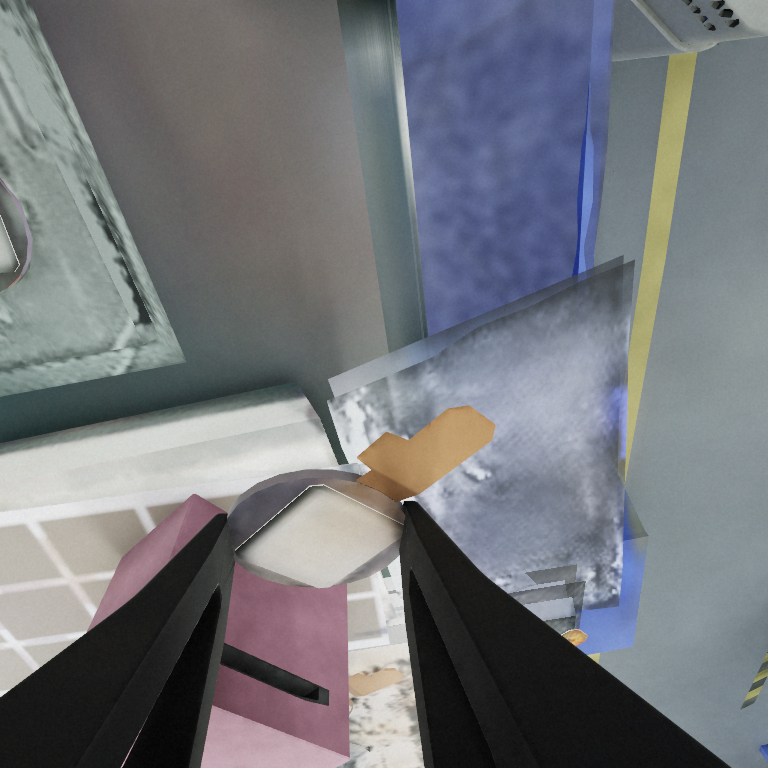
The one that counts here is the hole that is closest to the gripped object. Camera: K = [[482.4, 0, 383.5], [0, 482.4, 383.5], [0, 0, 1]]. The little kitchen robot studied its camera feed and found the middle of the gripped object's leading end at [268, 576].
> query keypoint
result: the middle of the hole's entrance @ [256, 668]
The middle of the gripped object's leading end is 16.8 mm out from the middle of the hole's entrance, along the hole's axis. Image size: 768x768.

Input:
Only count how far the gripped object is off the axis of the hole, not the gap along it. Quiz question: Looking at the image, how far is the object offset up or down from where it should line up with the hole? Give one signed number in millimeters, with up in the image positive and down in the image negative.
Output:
+16 mm
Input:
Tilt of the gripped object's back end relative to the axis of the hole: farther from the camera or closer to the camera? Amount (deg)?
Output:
closer, 9.8°
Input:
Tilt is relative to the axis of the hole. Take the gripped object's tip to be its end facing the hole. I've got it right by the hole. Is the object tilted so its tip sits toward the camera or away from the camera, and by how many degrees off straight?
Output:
Tip away from the camera, 9.8°
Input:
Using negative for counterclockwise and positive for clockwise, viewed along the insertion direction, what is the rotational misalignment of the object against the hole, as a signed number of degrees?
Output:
-5.2°
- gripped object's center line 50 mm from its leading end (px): [403, 468]
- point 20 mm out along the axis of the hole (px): [311, 631]
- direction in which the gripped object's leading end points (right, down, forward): [-0.65, 0.61, 0.45]
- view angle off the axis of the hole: 44.0°
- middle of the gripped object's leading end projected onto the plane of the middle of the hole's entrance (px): [226, 608]
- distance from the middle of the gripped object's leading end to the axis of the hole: 16 mm
